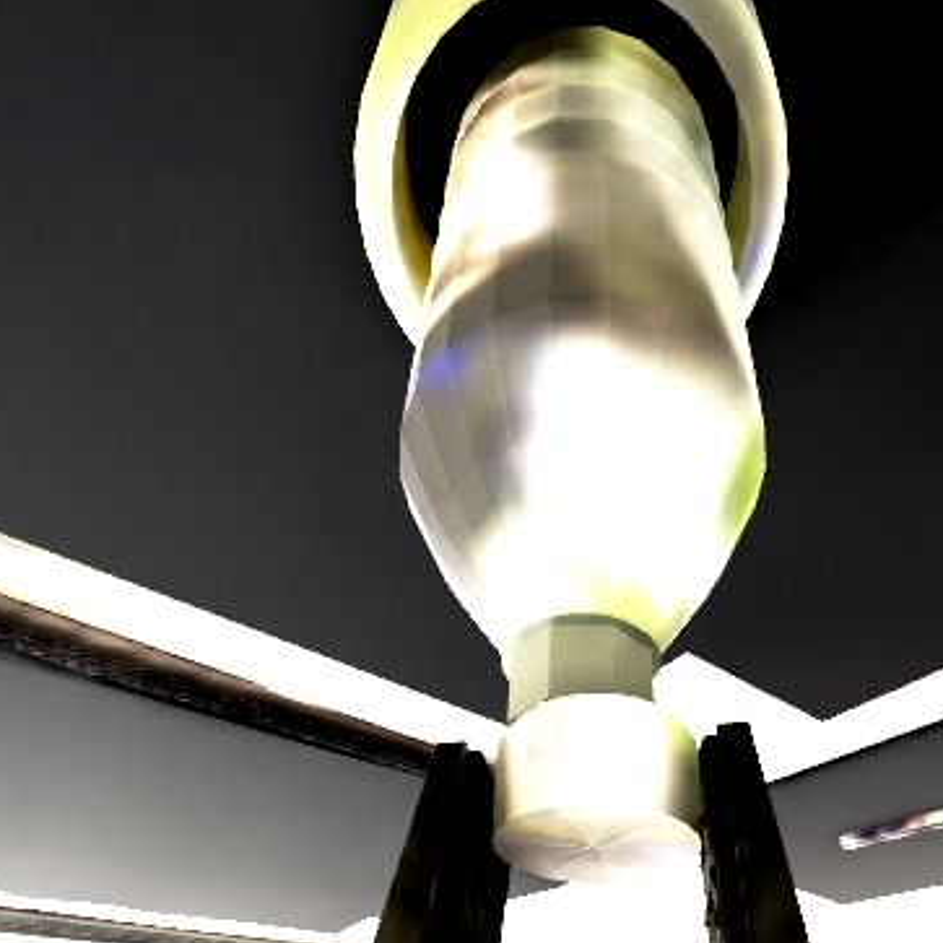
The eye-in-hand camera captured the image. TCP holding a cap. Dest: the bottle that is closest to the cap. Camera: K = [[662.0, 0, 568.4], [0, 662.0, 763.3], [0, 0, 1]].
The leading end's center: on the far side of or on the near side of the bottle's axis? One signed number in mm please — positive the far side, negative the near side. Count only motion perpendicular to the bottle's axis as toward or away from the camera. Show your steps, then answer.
Leading end at (597, 744), bottle at (581, 735)
Gap along the axis ≈ 3.4 mm
Pushed straight on, it lands at (597, 724)
Its miss has a component of 11.1 px to the near side
Scale that way ≈ 3.27 px/mm
Offset = 11.1 / 3.27 = 3.4 mm
So: -3.4

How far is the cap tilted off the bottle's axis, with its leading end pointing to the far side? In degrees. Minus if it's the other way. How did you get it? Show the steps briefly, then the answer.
If it were straight, the cap would be seen about 62° from end-on
It's seen about 59° from end-on
Its back end leans 62 - 59 = 3° to the near side, so its leading end points to the far side
So: +3

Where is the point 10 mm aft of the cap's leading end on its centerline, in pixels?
(596, 806)

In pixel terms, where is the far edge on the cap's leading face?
(596, 788)

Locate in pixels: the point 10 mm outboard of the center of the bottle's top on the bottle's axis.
(581, 795)

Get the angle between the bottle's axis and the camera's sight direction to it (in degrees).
61

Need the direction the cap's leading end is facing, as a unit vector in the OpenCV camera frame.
[0.03, -0.87, 0.49]

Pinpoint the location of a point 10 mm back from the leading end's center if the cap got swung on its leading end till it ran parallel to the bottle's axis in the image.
(598, 807)
